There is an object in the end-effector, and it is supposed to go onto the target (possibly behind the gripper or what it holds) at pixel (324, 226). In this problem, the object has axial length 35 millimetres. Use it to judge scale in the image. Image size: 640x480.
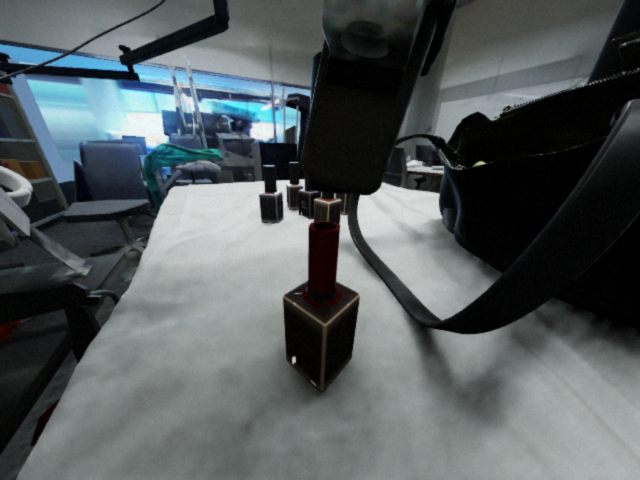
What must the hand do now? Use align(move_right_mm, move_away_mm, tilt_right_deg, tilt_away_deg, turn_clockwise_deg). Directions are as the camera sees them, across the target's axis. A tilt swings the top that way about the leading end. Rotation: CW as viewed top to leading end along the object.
align(-1.9, 5.4, -2, -3, 0)

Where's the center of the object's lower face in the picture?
[331, 189]

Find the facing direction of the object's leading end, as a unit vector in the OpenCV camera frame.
[-0.07, 0.93, 0.36]

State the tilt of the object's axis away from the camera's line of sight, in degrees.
83°

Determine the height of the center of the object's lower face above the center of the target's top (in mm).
15.3 mm

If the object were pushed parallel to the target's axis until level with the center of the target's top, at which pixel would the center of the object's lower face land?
[329, 231]

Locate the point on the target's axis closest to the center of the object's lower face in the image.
[326, 186]
